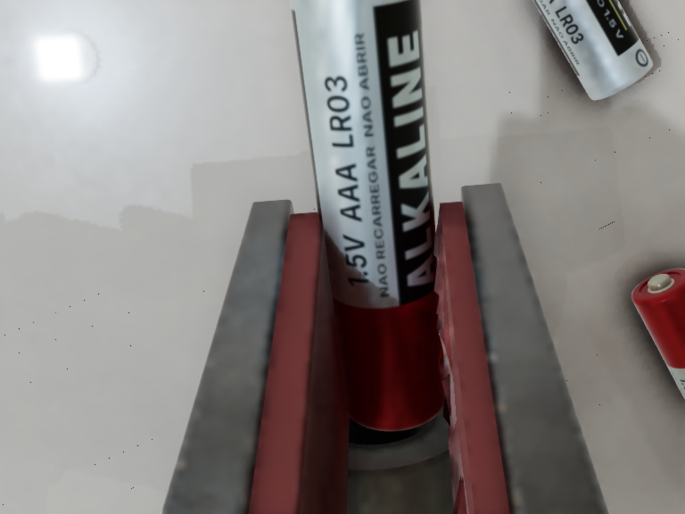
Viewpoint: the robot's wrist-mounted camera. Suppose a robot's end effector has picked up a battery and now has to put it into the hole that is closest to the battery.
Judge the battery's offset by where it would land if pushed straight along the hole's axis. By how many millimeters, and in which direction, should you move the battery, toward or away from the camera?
5 mm away from the camera

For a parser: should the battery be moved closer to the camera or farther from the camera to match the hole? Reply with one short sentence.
It should be moved farther from the camera.

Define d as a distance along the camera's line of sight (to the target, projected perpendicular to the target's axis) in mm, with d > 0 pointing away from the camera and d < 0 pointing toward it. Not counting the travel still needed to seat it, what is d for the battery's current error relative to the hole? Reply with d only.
-5

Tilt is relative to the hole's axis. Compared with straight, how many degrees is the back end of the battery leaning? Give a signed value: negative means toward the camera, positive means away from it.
-9.0°

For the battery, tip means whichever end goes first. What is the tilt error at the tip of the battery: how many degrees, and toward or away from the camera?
9.0° away from the camera

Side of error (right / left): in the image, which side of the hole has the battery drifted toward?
Right
